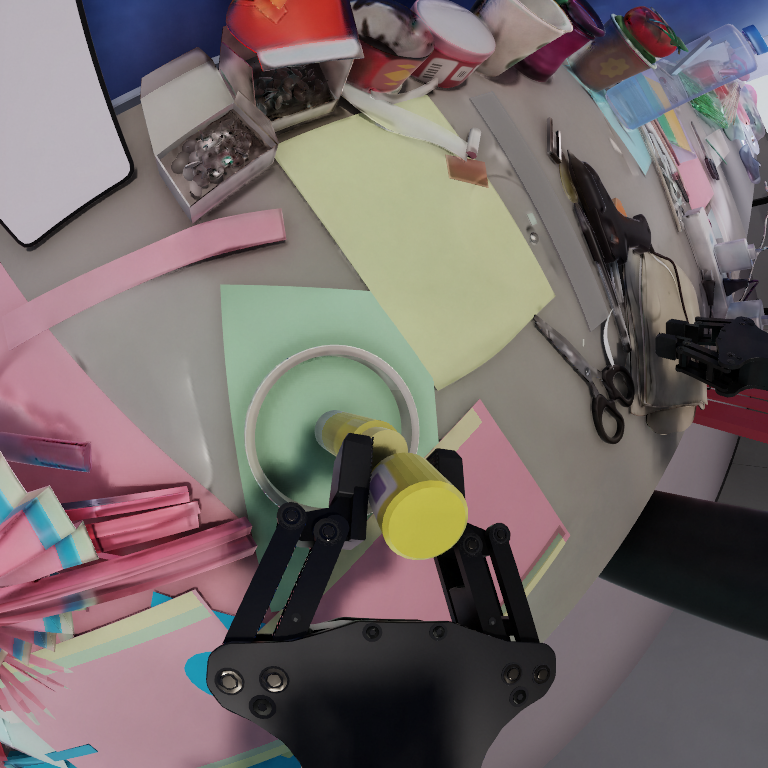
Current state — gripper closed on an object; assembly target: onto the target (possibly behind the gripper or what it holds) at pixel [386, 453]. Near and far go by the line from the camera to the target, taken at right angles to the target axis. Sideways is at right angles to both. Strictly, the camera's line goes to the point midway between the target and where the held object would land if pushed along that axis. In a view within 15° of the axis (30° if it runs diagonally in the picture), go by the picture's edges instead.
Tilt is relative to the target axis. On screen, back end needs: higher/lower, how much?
Higher, 10°
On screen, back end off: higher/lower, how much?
Lower, 10°
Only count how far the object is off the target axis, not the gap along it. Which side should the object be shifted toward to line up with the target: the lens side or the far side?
the far side
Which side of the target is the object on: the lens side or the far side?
the lens side
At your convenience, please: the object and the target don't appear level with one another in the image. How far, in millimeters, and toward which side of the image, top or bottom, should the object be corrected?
Toward the top, 7.3 mm
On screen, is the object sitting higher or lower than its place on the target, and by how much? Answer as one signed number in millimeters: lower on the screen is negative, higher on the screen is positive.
-7.3 mm
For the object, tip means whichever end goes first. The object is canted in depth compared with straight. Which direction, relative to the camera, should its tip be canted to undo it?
Toward the camera
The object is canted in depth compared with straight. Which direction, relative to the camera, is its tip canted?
Away from the camera
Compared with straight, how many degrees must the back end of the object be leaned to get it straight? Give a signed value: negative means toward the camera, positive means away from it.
+7°
